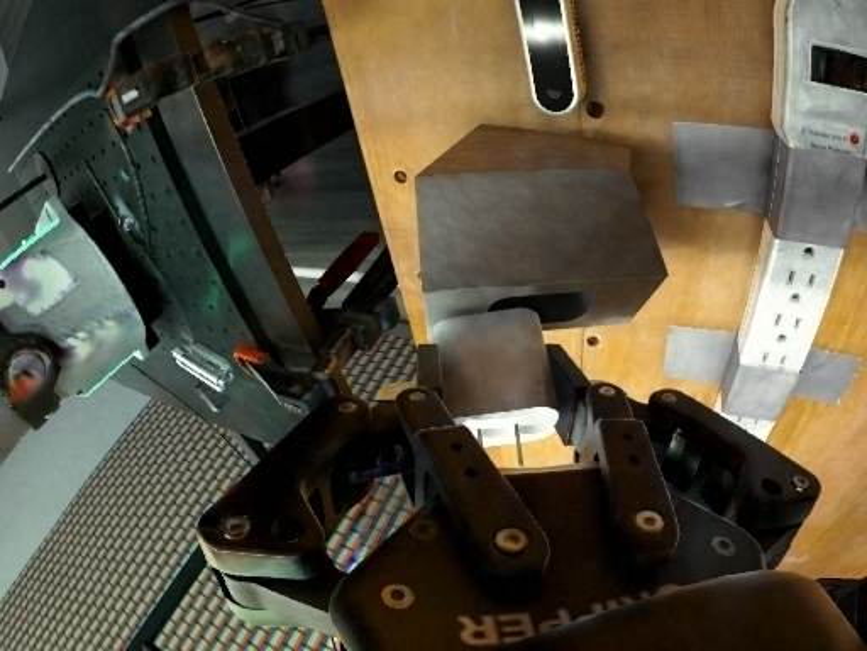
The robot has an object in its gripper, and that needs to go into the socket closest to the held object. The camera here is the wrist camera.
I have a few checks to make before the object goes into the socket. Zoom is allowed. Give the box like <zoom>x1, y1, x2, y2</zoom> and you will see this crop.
<zoom>280, 150, 660, 530</zoom>
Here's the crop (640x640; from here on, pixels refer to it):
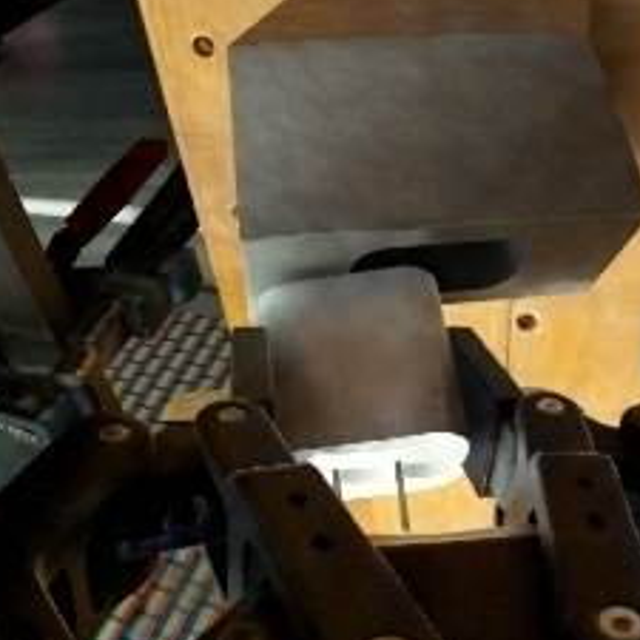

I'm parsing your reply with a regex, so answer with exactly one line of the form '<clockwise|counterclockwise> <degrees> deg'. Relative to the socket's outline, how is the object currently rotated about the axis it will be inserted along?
counterclockwise 9 deg

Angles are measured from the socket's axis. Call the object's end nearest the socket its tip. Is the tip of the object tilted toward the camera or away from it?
away

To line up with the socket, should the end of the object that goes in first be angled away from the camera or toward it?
toward

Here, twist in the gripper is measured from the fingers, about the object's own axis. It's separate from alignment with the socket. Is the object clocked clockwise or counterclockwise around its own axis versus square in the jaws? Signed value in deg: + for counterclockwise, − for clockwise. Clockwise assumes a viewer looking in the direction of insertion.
+14
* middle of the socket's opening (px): x=437, y=270
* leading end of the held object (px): x=348, y=310
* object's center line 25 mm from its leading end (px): x=359, y=402
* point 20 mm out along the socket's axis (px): x=451, y=349
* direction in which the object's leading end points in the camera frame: [-0.03, -0.78, 0.62]
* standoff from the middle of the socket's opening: 7.3 mm
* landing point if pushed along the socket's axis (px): x=344, y=282
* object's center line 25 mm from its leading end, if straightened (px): x=361, y=413
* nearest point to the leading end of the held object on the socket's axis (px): x=442, y=298
